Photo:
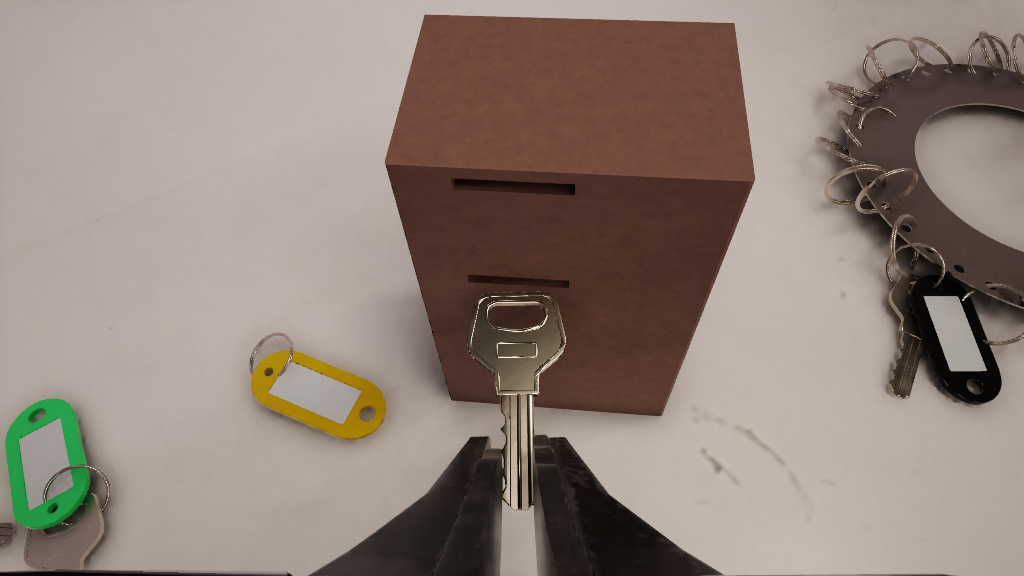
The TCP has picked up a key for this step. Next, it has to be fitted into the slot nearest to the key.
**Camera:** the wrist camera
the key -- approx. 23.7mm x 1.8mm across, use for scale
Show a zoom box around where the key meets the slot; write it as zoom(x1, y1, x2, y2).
zoom(360, 226, 710, 576)
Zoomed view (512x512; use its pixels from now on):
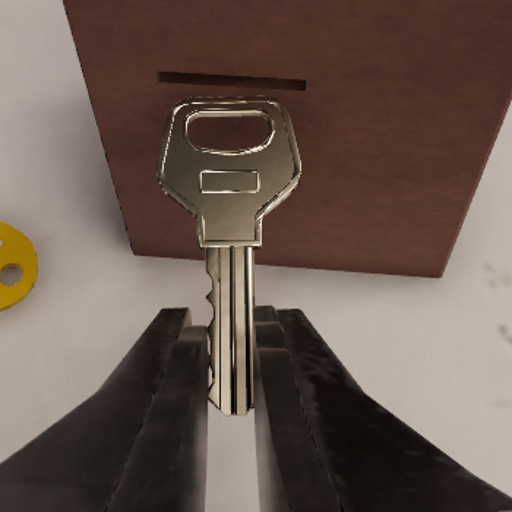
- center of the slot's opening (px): (230, 81)
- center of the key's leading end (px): (228, 98)
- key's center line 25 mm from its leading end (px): (229, 243)
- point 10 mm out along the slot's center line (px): (225, 131)
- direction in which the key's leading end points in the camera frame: [-0.01, -0.92, 0.39]
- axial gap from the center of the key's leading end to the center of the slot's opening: 2.4 mm
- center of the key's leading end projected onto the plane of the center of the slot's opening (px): (229, 86)
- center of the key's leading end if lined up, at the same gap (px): (229, 93)

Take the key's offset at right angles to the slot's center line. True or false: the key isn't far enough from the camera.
False

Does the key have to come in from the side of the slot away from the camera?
Yes

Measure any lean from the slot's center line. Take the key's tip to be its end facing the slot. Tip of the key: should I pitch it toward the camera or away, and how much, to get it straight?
Away, 9.6°

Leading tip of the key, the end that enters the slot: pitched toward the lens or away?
Toward the lens

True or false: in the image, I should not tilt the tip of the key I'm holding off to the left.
True

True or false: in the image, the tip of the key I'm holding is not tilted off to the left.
False

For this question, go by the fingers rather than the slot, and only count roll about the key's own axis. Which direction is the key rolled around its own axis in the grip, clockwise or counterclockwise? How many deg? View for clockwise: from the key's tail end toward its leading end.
0.0°
